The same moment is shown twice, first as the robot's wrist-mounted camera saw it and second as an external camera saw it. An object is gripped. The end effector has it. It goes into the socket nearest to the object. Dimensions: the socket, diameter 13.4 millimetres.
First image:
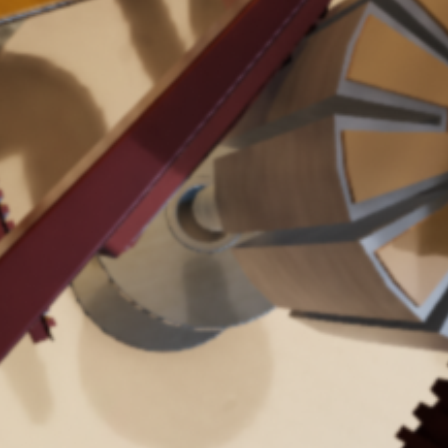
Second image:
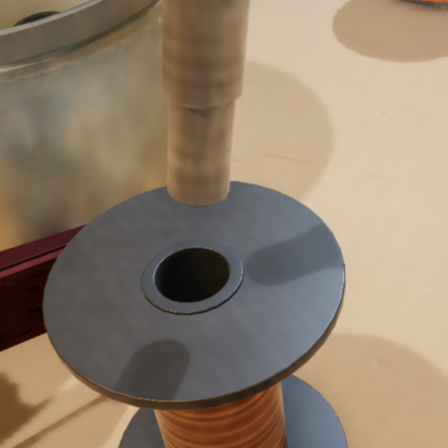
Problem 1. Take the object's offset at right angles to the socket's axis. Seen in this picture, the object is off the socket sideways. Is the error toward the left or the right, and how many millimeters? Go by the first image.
Toward the left, 2.6 mm
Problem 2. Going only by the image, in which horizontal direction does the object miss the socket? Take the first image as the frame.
Leftward
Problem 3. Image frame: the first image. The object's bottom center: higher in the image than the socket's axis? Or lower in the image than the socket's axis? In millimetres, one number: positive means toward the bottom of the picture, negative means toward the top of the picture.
3.9
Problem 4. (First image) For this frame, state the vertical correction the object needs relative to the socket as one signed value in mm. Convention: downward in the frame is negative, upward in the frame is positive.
+3.9 mm
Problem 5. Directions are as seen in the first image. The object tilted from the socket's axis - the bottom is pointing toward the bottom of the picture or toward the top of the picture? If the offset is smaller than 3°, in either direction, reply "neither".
up
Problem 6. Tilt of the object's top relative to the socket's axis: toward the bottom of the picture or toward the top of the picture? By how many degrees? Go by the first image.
10° down
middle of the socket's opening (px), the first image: [206, 213]
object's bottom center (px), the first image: [214, 208]
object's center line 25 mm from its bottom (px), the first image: [250, 201]
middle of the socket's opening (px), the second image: [191, 274]
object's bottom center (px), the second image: [197, 192]
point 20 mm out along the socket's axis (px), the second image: [174, 190]
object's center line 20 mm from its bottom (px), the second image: [202, 80]
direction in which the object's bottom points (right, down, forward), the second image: [-0.06, 0.77, 0.63]
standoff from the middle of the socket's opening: 20.8 mm
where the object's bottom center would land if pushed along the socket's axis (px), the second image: [214, 280]
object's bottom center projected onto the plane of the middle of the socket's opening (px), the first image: [194, 228]
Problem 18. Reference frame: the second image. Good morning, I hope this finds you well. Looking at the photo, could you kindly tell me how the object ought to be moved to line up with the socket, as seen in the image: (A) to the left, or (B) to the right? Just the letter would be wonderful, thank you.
A
